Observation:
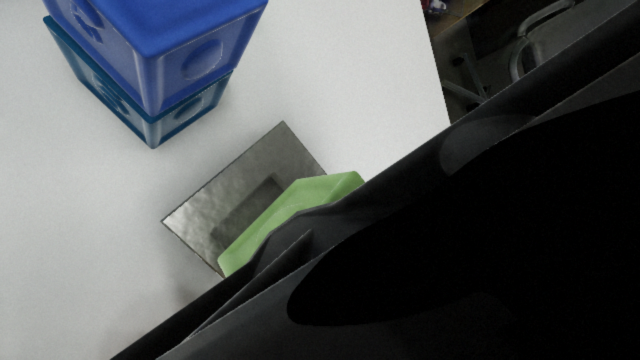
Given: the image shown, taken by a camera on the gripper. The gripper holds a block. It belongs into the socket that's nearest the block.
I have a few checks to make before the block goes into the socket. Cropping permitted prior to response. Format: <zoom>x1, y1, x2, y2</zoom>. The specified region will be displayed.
<zoom>110, 60, 410, 360</zoom>
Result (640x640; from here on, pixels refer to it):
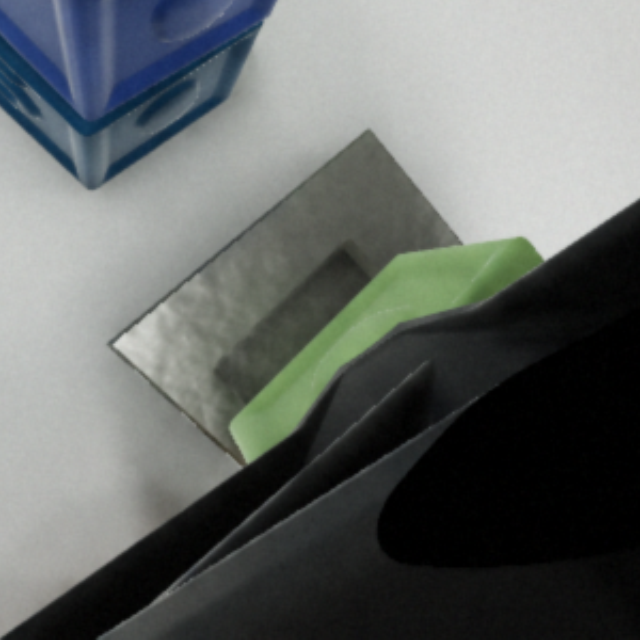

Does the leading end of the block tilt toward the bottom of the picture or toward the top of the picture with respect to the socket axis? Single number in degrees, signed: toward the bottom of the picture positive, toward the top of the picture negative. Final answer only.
-6

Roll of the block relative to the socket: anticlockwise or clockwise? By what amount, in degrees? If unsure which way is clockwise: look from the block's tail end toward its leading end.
1 deg anticlockwise

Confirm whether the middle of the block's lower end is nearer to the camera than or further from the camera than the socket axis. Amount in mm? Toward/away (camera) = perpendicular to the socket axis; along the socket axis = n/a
1 mm nearer

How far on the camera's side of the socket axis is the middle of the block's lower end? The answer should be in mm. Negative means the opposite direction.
1

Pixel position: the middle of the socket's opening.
(348, 363)

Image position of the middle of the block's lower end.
(395, 408)

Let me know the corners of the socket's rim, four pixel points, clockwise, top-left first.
(208, 369), (350, 235), (458, 358), (346, 500)

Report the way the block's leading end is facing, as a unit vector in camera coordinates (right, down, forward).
[-0.46, 0.05, 0.88]

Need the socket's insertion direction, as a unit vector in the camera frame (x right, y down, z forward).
[-0.52, 0.14, 0.84]

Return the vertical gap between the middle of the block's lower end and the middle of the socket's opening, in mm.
37

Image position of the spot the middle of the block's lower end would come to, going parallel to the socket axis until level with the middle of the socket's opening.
(340, 397)
